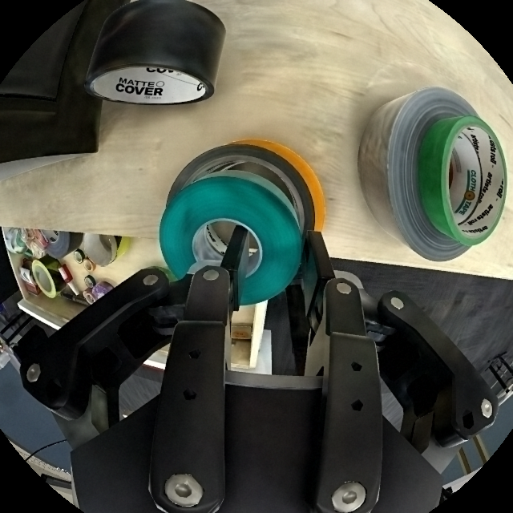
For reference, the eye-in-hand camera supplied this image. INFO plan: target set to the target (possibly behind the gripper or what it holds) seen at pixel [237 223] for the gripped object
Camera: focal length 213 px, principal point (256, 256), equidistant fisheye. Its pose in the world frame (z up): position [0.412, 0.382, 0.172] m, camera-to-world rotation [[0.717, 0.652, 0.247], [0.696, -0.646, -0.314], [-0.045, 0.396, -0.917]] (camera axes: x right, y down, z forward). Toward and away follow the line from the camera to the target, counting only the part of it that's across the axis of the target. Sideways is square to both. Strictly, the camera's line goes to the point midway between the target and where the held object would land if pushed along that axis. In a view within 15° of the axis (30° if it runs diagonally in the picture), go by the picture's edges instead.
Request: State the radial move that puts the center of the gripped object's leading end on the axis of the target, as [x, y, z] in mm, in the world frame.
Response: [-1.9, 3.3, 0.0]

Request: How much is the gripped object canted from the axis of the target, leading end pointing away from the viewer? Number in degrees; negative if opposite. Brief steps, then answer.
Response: If it were straight, the gripped object would be seen about 19° from end-on
It's seen about 28° from end-on
Its back end leans 28 - 19 = 9° away from the viewer, so its leading end points toward the viewer
Final answer: -9

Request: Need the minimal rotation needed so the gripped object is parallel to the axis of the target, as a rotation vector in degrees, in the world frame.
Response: [-8, -4, 0]

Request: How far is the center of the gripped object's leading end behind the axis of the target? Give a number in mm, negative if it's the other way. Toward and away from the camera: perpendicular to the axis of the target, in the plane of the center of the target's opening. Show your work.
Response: Leading end at (233, 234), target at (237, 223)
Gap along the axis ≈ 10.8 mm
Pushed straight in, it lands at (236, 229)
Its miss has a component of 5.9 px away from the viewer
Scale that way ≈ 1.57 px/mm
Offset = 5.9 / 1.57 = 3.8 mm
Final answer: 3.8

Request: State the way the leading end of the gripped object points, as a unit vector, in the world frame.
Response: [-0.06, 0.13, -0.99]

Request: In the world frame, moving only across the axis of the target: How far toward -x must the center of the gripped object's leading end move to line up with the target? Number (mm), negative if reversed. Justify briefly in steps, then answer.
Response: Move to the right ≈ -0.9 mm, along [0.96, 0.29, 0.00]
Move away from the viewer ≈ -3.7 mm, along [0.29, -0.96, 0.00]
x: -0.9 × 0.96 + -3.7 × 0.29 = -1.9 mm
Final answer: 1.9

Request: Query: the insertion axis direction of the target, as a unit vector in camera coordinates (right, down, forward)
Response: [0.05, -0.40, 0.92]

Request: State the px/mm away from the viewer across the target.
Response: 1.6

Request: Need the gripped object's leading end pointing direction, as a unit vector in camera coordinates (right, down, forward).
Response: [0.09, -0.52, 0.85]

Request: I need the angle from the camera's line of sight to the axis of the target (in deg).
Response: 16°

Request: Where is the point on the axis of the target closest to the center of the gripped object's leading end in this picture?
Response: (235, 228)

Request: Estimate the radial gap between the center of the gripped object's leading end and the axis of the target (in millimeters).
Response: 3.8 mm

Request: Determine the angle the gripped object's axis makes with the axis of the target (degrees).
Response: 8°
